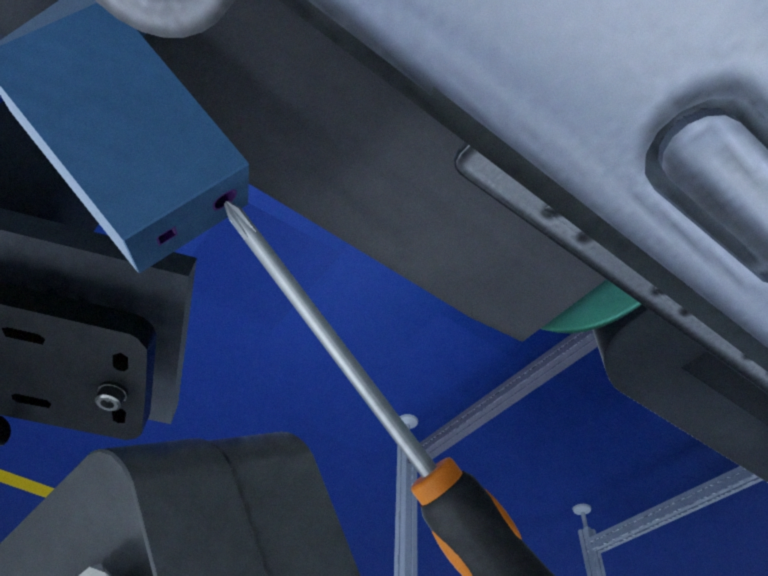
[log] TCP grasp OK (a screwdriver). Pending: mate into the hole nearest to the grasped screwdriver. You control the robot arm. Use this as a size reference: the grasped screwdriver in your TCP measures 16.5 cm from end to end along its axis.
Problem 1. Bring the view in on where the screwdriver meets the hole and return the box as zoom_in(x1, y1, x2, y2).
zoom_in(160, 150, 300, 290)
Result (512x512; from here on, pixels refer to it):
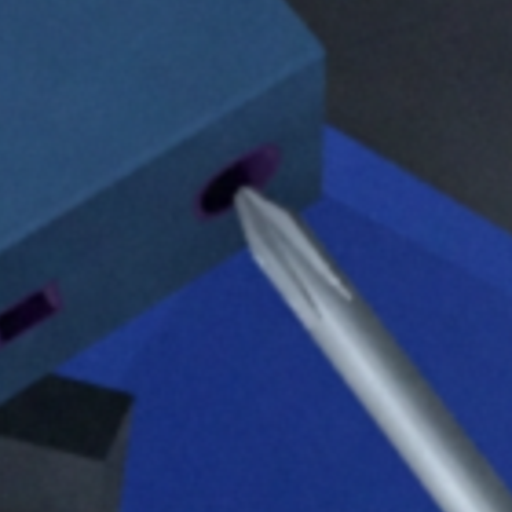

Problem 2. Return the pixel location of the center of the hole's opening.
(237, 182)

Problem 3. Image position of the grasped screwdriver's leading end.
(243, 192)

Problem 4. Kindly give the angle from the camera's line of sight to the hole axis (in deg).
68

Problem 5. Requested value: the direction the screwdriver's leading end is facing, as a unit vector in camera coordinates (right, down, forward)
[-0.61, -0.78, 0.15]

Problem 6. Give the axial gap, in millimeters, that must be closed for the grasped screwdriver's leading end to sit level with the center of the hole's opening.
1.0 mm

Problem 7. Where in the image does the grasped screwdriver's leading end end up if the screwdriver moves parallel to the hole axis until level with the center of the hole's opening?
(234, 180)

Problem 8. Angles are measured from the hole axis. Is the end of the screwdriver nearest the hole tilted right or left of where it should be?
right

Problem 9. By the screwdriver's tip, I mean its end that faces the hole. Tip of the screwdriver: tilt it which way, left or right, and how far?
2° to the left
